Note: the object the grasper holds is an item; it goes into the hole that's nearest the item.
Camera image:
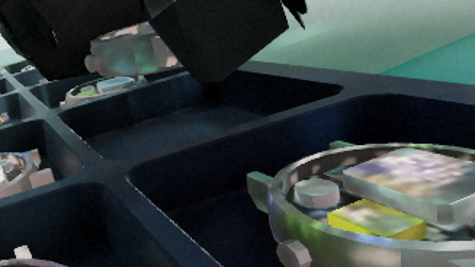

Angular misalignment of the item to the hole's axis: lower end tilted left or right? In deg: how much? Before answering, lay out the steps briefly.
Lower end at [165, 60]
10 mm back along its center line: [158, 23]
If it were straight, that would be at [159, 23]
The difference has a component of 0.4 px left
At about 4.05 px/mm, that's 0.4 / 4.05 = 0.1 mm
Its upper end leans asin(0.1 / 10) = 1° that way, so its lower end points right
Final answer: Right, 1°
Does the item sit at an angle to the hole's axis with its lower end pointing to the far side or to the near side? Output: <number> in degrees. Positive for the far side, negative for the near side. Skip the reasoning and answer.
-1
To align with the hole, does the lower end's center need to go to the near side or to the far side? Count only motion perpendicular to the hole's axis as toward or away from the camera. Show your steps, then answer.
Lower end at [165, 60], hole at [174, 103]
Gap along the axis ≈ 16.0 mm
Pushed straight in, it lands at [176, 116]
Its miss has a component of 13.4 px to the near side
Scale that way ≈ 0.98 px/mm
Offset = 13.4 / 0.98 = 13.7 mm
Final answer: Far side
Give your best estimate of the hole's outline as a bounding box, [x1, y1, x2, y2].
[54, 66, 355, 164]
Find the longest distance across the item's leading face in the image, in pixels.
144 px
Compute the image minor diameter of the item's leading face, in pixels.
22 px
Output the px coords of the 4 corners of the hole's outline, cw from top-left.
[54, 113], [212, 66], [355, 88], [110, 164]
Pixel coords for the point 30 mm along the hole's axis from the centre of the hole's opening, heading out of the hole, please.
[155, 4]
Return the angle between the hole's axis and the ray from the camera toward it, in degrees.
74°
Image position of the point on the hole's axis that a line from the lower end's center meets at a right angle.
[164, 52]
